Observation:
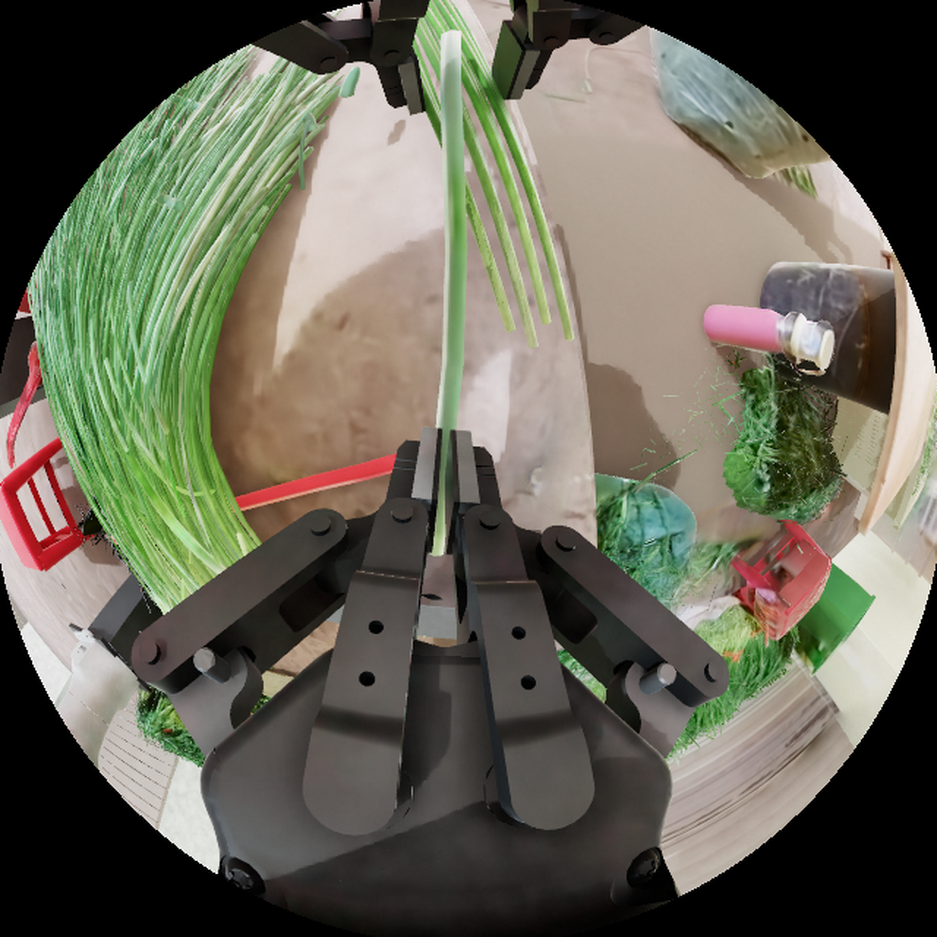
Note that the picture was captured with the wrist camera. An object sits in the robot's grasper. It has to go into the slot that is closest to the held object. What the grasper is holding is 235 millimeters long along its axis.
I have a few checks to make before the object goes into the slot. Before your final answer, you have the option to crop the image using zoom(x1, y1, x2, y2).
zoom(370, 490, 520, 640)
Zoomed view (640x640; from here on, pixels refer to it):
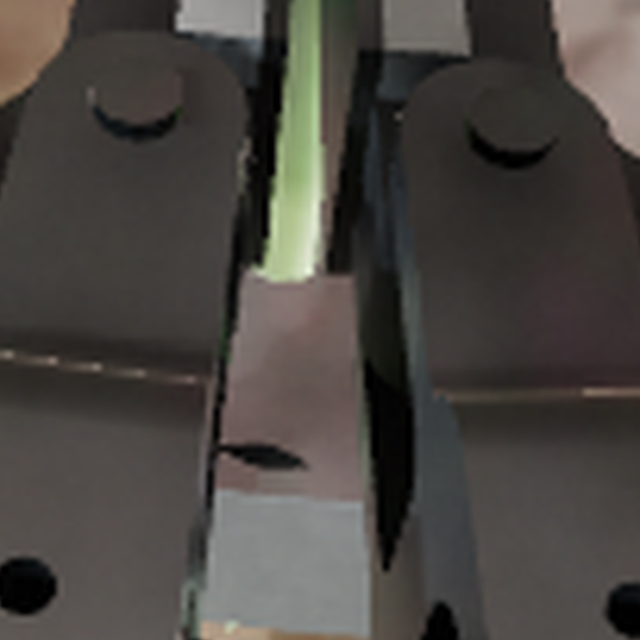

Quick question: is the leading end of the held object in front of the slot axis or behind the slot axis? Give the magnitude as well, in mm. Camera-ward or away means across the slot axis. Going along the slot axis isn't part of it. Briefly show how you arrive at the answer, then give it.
Leading end at [278, 282], slot at [262, 455]
Gap along the axis ≈ 24.9 mm
Pushed straight in, it lands at [282, 452]
Its miss has a component of 2.1 px away from the viewer
Scale that way ≈ 6.38 px/mm
Offset = 2.1 / 6.38 = 0.3 mm
Answer: 0.3 mm behind

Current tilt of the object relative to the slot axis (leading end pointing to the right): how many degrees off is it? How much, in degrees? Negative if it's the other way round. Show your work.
Leading end at [278, 282]
10 mm back along its center line: [275, 201]
If it were straight, that would be at [276, 202]
The difference has a component of 1.4 px to the left
At about 10.36 px/mm, that's 1.4 / 10.36 = 0.1 mm
Its back end leans asin(0.1 / 10) = 1° that way, so its leading end points to the right
Answer: 1
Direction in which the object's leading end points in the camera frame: [-0.02, 0.92, 0.40]
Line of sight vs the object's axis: 51 degrees
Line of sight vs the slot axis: 44 degrees
